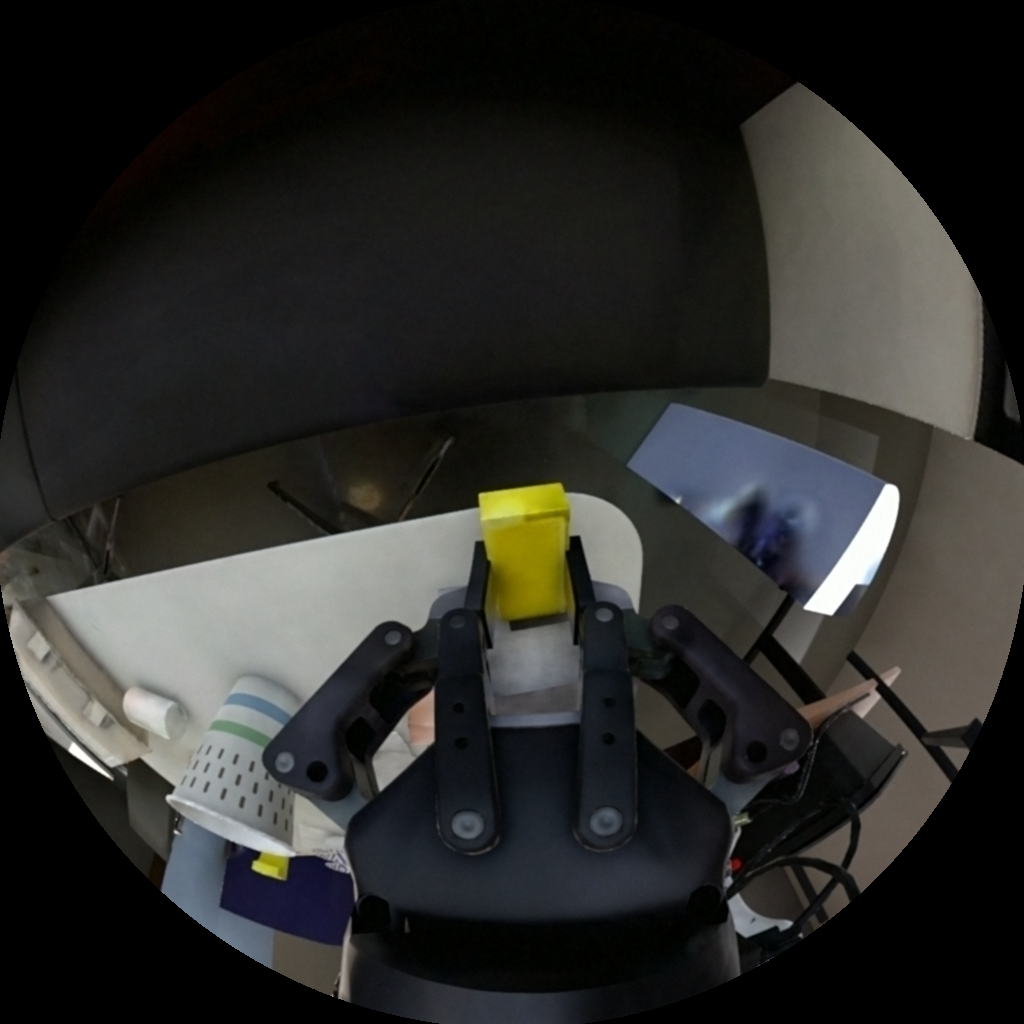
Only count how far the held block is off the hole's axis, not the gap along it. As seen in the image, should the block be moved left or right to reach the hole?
Right

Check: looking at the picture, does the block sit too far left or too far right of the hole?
Too far left

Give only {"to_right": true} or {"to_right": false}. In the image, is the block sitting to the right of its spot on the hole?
{"to_right": false}

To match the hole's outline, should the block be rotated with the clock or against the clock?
against

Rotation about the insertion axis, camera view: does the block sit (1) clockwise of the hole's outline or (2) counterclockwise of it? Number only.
1

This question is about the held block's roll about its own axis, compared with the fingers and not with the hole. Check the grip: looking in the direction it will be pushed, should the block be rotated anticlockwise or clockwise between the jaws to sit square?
It should be rotated clockwise between the jaws.

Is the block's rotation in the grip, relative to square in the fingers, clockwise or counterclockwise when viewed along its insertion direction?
Counterclockwise

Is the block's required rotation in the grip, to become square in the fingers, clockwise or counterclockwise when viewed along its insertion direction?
Clockwise

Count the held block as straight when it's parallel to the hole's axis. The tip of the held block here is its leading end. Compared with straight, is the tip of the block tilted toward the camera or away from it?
The tip is tilted 15° away from the camera.

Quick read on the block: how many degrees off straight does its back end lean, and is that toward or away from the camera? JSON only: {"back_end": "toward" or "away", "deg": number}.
{"back_end": "toward", "deg": 15}

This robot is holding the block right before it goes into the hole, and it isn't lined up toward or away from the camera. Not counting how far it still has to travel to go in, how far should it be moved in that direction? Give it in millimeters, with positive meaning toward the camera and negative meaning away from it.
+1 mm

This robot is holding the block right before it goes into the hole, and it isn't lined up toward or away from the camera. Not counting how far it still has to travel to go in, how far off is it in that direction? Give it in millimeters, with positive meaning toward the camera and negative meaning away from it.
-1 mm
